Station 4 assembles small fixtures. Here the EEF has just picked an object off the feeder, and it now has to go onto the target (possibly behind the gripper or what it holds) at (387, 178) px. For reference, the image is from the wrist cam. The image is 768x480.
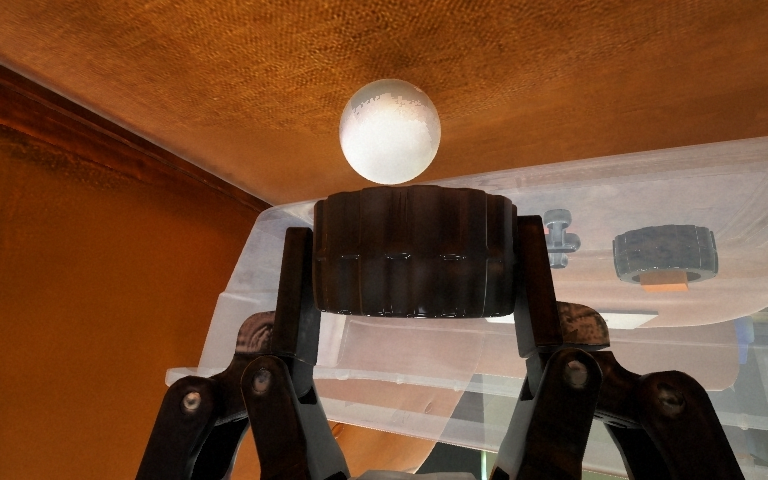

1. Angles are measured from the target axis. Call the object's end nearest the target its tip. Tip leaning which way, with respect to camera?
Toward the camera.

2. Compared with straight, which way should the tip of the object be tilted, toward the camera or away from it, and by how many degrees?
Away from the camera, 10.5°

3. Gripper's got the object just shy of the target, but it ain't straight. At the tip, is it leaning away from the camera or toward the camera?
Toward

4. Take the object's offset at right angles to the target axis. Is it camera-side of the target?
Yes.

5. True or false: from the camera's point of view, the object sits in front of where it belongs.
True

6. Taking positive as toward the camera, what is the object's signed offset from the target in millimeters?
+9.1 mm

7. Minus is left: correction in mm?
-8.6 mm
